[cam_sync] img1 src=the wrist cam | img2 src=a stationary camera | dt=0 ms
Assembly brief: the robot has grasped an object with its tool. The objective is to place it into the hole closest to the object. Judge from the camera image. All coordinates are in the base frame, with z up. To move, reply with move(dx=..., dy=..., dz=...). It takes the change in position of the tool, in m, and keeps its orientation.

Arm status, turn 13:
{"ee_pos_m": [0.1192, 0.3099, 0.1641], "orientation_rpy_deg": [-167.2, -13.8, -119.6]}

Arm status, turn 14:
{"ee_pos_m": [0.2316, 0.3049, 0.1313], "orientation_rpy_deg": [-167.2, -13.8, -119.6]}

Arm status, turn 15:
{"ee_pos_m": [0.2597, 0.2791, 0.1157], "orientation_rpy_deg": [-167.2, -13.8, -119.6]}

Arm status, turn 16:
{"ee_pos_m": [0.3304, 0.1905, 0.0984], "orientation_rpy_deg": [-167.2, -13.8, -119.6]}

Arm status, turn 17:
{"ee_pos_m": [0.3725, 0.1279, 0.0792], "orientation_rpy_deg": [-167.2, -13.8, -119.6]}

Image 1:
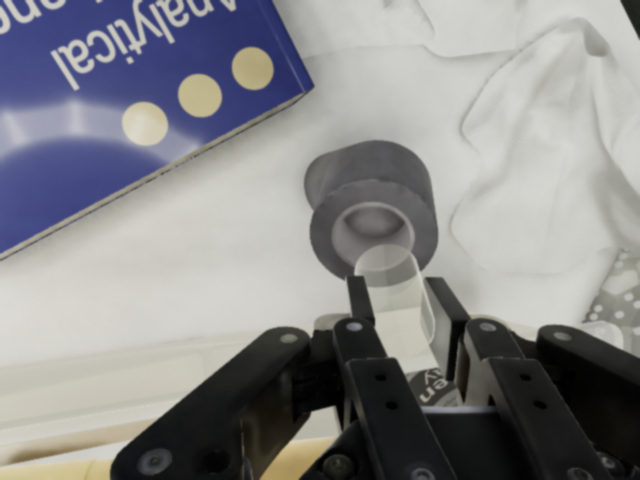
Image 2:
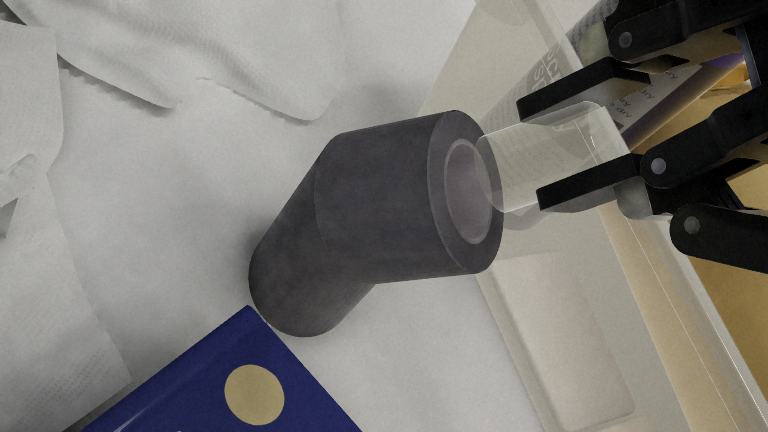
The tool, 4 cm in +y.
move(dx=0.0000, dy=0.0400, dz=0.0000)
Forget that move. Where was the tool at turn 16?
[0.3304, 0.1905, 0.0984]
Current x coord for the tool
0.3725 m
